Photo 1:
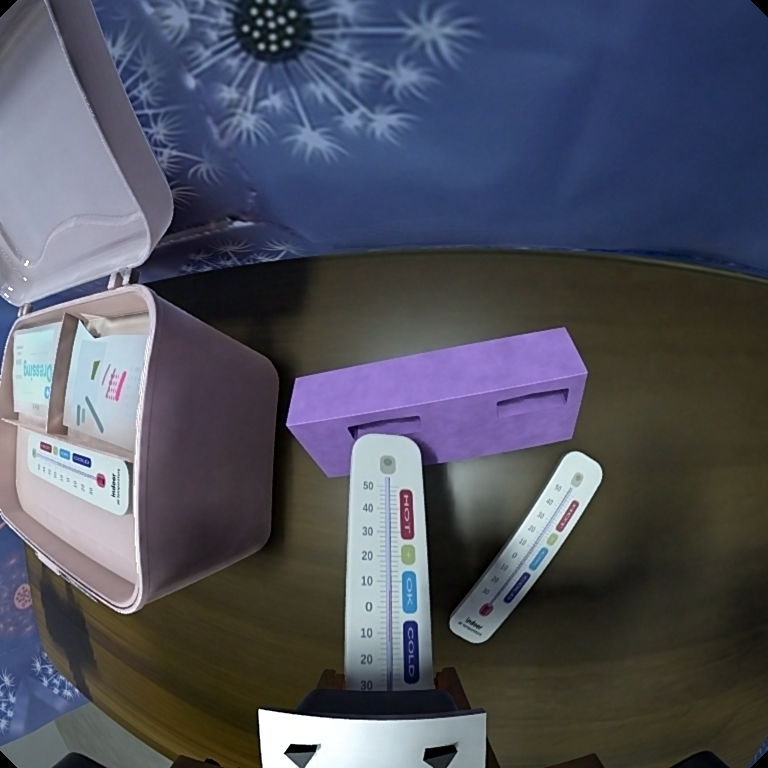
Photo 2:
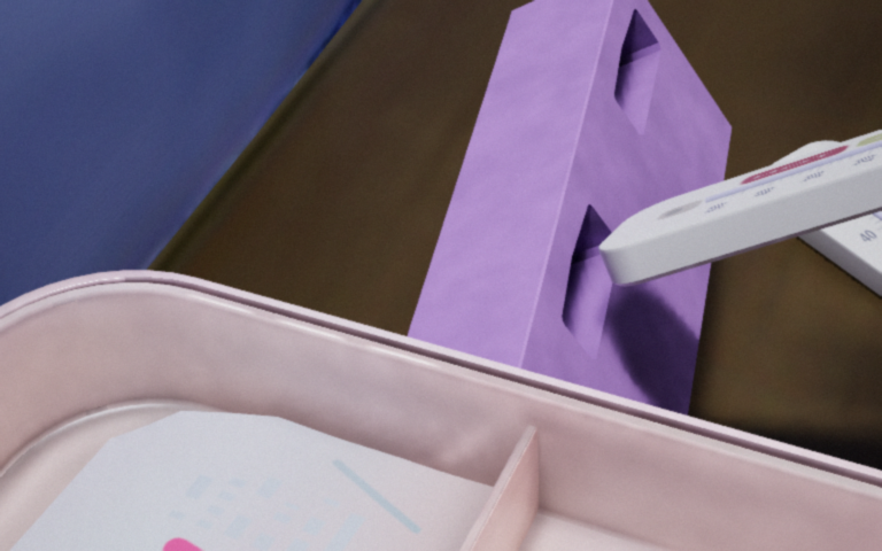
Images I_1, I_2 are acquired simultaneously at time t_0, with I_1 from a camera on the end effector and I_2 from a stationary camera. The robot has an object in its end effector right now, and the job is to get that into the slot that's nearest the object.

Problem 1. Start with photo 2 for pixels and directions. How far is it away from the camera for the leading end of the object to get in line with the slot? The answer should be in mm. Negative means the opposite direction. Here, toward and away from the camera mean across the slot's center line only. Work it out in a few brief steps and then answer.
Photo 2: leading end at (617, 252), slot at (590, 278)
Photo 1: leading end at (385, 438), slot at (385, 428)
Let g be the gap along the axis, d the offset away from photo 2's camera, and s the offset downward in photo 2
s ≈ -3.3 mm
In photo 2 it looks 6.8 mm out along the axis: 0.89 g + 0.45 d = 6.8
In photo 1 it looks 0.1 mm across the axis (right is positive): 0.93 d - 0.36 s = 0.1
Solving: g = 8.2 mm, d = -1.2 mm
So: 1.2

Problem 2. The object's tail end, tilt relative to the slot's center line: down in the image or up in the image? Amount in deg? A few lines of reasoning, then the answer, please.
Leading end at (617, 252)
50 mm back along its center line: (849, 178)
If it were straight, that would be at (846, 172)
The difference has a component of 6.5 px down in the image
At about 5.36 px/mm, that's 6.5 / 5.36 = 1.2 mm
Its tail end leans asin(1.2 / 50) = 1° that way, so its leading end points up in the image
So: 1 degree down

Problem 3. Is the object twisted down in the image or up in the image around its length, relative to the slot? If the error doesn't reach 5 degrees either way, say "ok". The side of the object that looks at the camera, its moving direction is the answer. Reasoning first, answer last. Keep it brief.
Across its leading end, its midline runs from (609, 232) to (625, 271)
Matched to the slot, that would run from (606, 237) to (627, 266)
So it's rolled about 24° up in the image
So: up

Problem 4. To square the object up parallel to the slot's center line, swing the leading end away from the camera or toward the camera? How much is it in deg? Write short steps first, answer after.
Leading end at (617, 252)
50 mm back along its center line: (849, 178)
If it were straight, that would be at (846, 172)
The difference has a component of 1.3 px away from the camera
At about 1.7 px/mm, that's 1.3 / 1.7 = 0.8 mm
Its tail end leans asin(0.8 / 50) = 1° that way, so its leading end points toward the camera
So: 1 degree away

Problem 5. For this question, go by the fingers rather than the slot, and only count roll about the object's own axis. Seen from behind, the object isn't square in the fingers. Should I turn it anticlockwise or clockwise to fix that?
anticlockwise

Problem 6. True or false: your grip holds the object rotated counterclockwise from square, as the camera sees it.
False

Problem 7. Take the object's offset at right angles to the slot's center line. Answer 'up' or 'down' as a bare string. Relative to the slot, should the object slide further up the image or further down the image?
down

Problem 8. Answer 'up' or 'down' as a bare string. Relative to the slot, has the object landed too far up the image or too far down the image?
up
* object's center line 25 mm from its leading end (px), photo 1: (386, 487)
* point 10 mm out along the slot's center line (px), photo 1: (385, 445)
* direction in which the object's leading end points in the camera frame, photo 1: [-0.01, -0.76, 0.65]
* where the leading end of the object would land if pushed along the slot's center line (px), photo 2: (582, 263)
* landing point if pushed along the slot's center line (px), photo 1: (385, 424)

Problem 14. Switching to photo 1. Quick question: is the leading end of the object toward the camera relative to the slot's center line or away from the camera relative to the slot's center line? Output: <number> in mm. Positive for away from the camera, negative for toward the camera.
-3.5

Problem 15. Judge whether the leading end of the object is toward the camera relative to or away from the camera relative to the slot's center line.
toward
